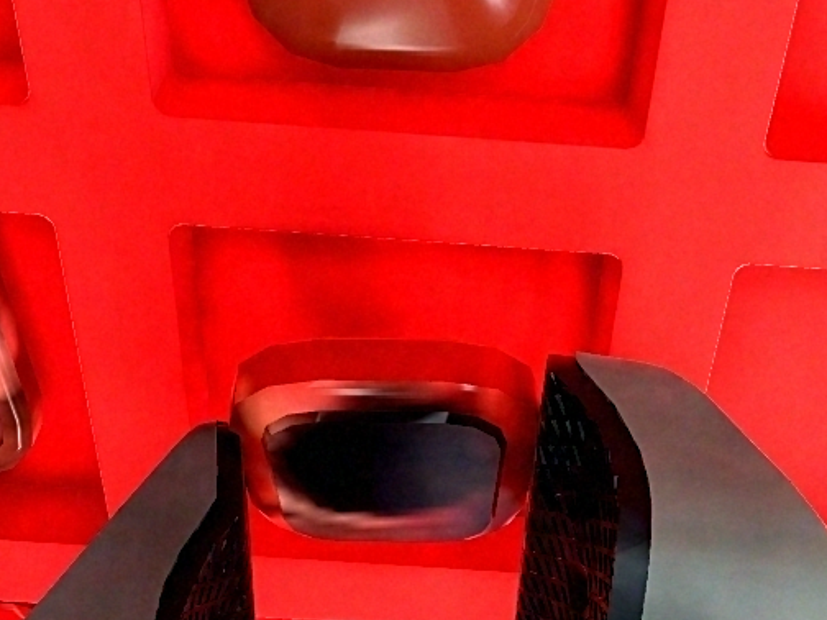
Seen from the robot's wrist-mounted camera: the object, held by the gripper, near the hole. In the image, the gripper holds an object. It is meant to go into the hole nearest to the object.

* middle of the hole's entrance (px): [392, 421]
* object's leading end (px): [387, 412]
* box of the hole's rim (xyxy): [166, 225, 632, 576]
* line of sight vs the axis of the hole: 38°
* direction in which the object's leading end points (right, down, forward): [0.01, -0.89, 0.46]
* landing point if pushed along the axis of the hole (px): [390, 363]
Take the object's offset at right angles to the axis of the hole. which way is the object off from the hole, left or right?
left
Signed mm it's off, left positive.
1 mm
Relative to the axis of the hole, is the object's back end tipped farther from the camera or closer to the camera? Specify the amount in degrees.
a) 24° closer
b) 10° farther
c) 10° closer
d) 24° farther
d
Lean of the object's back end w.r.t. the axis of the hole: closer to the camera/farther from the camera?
farther
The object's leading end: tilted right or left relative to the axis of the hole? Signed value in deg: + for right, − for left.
-2
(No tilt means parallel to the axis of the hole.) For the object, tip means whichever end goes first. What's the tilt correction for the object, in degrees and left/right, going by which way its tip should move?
2° right
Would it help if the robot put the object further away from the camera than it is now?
Yes
